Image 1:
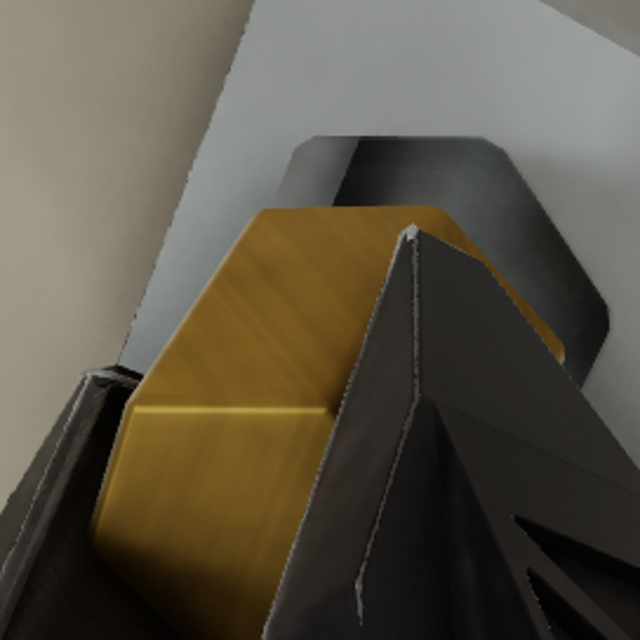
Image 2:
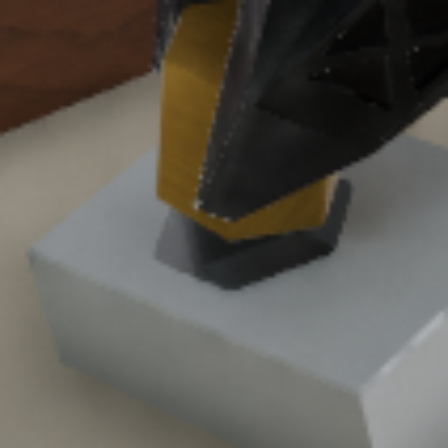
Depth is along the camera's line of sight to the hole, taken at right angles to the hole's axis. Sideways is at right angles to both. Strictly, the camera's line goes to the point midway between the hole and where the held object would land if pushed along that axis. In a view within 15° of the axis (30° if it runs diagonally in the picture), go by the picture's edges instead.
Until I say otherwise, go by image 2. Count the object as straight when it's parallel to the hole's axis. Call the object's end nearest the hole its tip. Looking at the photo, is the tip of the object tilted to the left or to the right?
To the left.
